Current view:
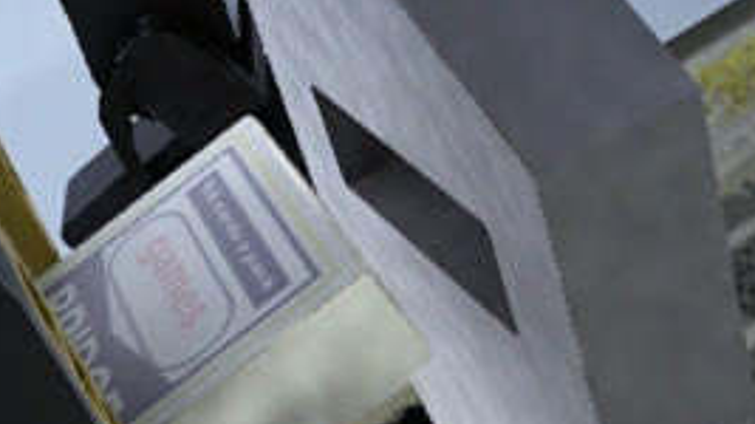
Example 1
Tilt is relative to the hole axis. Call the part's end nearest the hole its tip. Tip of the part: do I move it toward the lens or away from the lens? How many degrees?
Away from the lens, 13.6°

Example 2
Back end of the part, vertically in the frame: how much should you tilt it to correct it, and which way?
9.2°, up

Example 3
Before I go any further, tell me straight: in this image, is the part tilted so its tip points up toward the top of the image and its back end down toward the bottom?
Yes

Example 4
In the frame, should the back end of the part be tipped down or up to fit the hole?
up

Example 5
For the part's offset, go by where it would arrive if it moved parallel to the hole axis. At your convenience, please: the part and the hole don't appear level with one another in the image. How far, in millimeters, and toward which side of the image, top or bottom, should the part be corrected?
Toward the bottom, 2.1 mm

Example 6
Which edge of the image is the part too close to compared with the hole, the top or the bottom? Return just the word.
top
